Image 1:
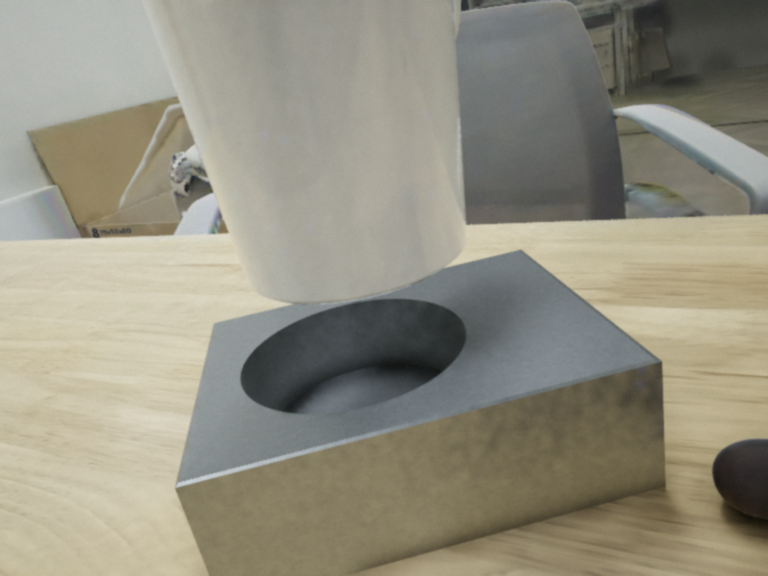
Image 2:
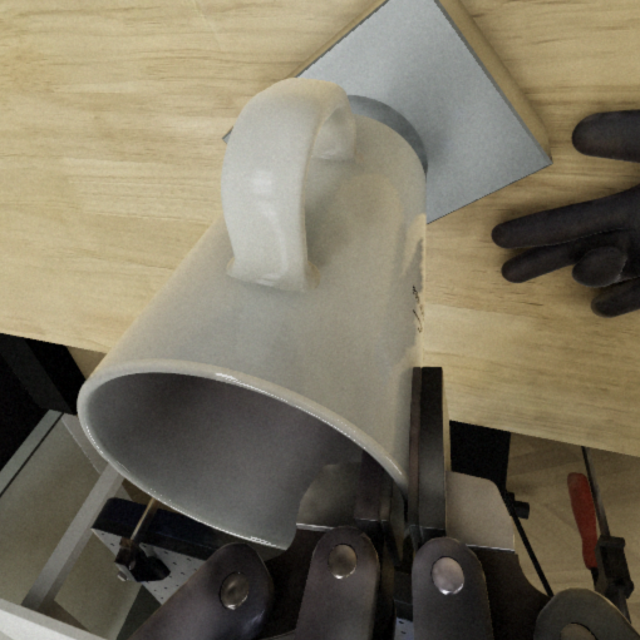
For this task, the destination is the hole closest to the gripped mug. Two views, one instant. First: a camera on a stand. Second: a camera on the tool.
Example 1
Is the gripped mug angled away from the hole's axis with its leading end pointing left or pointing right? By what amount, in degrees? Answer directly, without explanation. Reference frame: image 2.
Left, 2 degrees

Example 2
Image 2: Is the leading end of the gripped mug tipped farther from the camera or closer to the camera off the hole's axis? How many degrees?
Closer, 1 degree

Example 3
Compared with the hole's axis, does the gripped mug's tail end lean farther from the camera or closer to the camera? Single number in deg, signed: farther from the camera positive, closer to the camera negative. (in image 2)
1

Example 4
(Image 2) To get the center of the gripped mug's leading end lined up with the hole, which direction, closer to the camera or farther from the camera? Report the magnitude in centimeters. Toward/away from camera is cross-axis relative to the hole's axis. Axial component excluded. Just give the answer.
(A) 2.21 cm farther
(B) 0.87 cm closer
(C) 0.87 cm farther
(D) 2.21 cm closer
C
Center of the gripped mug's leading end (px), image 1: (357, 258)
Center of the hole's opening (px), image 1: (352, 347)
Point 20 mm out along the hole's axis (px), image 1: (339, 291)
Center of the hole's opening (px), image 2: (353, 164)
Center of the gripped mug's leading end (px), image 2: (347, 181)
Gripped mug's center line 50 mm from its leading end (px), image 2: (319, 257)
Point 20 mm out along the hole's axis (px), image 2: (343, 185)
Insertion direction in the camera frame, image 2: [0.27, -0.57, 0.78]
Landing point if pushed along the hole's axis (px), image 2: (360, 151)
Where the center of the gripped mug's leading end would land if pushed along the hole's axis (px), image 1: (375, 336)

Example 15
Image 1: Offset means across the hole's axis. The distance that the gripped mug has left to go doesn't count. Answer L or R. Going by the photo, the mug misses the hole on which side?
R

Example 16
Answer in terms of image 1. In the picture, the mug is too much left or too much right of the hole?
Too much right
